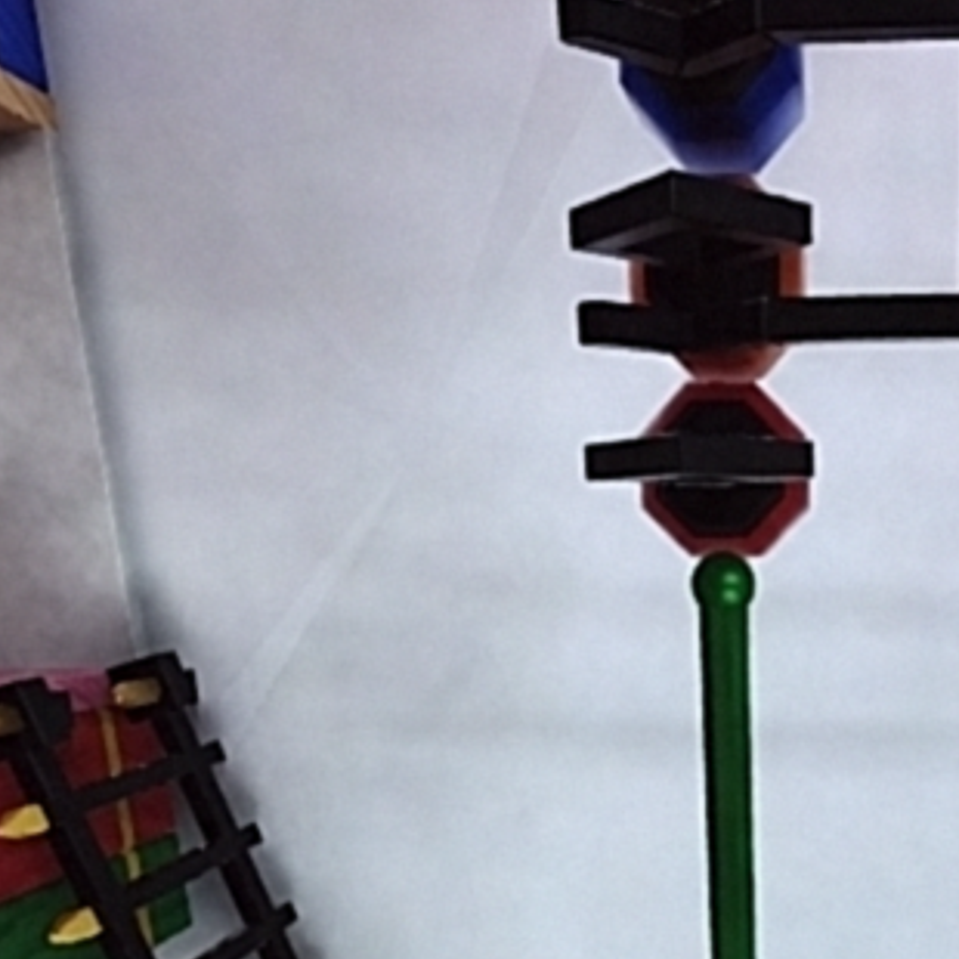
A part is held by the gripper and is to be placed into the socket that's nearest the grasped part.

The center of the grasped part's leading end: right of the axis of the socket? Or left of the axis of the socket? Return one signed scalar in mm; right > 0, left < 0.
1.6
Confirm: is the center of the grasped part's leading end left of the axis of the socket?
no
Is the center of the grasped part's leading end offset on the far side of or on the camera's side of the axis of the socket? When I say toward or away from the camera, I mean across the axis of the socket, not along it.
camera's side
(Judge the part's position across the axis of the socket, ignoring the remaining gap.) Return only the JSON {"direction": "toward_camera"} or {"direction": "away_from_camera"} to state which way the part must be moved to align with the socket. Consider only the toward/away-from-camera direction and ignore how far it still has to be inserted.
{"direction": "away_from_camera"}
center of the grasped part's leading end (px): x=722, y=550
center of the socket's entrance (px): x=691, y=247
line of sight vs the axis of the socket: 78°
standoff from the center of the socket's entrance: 22.8 mm
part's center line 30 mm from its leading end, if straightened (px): x=733, y=901
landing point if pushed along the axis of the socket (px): x=712, y=237
